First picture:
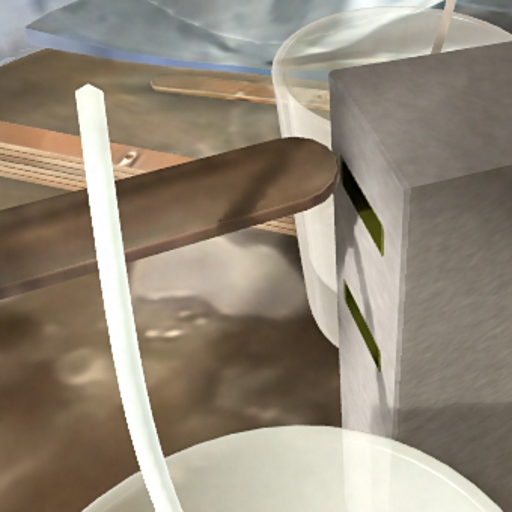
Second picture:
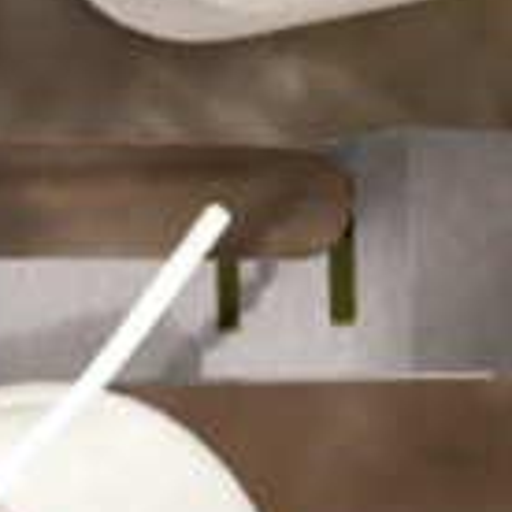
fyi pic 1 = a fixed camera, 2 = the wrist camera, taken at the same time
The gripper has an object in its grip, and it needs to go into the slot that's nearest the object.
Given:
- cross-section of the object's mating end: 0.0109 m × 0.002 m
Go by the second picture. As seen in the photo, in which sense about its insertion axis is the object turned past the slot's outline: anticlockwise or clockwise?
clockwise
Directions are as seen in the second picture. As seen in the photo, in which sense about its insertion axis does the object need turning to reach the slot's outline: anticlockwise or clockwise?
anticlockwise
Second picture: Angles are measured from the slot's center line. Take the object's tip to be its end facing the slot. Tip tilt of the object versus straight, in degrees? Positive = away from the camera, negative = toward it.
-4°
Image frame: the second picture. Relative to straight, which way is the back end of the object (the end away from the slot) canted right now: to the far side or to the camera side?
Far side
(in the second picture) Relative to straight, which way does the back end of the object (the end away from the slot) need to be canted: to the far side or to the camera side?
Camera side
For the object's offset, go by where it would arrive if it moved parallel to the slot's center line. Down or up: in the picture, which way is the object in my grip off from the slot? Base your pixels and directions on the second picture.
up
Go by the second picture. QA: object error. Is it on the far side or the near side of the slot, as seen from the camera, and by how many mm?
Near side, 3.2 mm
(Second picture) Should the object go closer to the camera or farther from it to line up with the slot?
Farther
